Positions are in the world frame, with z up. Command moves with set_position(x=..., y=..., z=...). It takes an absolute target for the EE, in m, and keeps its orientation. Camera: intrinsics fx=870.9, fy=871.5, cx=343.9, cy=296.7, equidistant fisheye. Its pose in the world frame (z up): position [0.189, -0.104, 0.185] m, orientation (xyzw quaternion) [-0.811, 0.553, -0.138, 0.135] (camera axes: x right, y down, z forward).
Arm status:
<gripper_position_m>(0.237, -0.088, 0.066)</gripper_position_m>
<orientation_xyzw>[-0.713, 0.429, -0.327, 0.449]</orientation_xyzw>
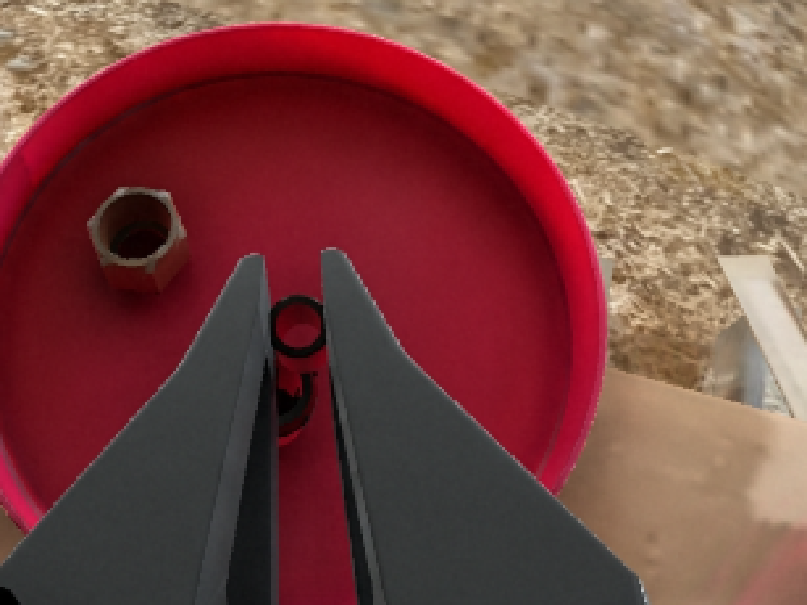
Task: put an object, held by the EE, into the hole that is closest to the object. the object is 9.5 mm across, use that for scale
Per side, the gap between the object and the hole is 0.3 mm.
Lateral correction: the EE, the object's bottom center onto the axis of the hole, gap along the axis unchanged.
set_position(x=0.229, y=-0.086, z=0.066)

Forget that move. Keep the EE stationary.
set_position(x=0.237, y=-0.088, z=0.066)

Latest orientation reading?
[-0.713, 0.429, -0.327, 0.449]
